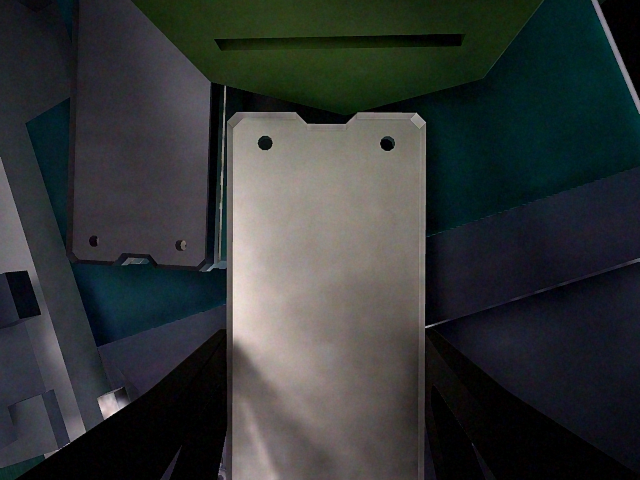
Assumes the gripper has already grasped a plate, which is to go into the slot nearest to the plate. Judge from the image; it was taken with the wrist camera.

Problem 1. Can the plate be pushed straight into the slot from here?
Not yet. Roll the plate 6° counterclockwise, as seen from its back end. Move the plate 1.9 mm right and 19.6 mm toward the camera. Then slide it straight in.
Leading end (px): (326, 113)
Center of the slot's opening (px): (336, 42)
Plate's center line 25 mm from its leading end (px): (326, 208)
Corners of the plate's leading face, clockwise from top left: (229, 110), (421, 111), (417, 116), (233, 115)
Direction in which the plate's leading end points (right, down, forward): [0.00, -1.00, -0.01]
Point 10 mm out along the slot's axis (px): (335, 89)
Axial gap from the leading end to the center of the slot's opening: 9.3 mm
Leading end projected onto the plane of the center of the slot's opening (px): (327, 78)
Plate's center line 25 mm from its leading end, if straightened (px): (323, 208)
